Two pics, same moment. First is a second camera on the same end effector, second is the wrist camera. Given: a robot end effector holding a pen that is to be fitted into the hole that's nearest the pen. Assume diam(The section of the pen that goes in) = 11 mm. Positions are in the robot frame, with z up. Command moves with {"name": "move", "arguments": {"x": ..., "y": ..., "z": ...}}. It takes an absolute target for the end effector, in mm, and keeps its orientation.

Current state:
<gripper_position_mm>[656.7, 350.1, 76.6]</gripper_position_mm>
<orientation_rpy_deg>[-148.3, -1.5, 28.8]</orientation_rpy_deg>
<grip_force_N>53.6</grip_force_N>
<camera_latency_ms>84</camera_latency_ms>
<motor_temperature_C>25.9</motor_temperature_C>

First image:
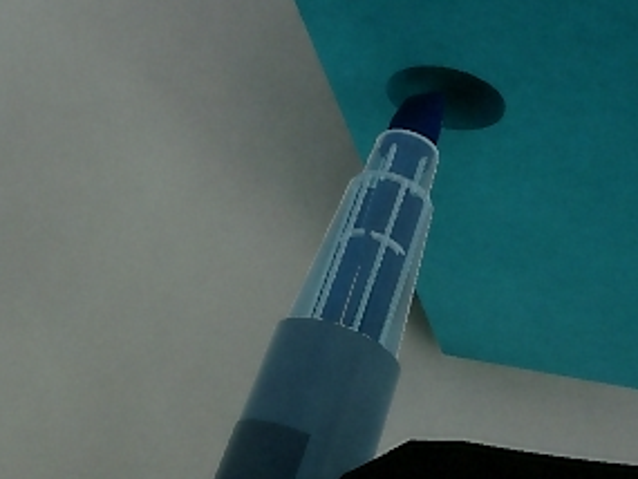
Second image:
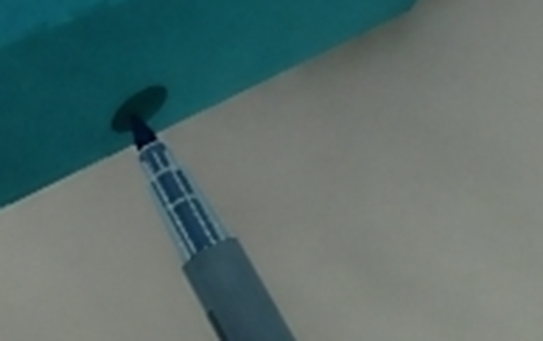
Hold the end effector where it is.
{"name": "move", "arguments": {"x": 656.7, "y": 350.1, "z": 76.6}}
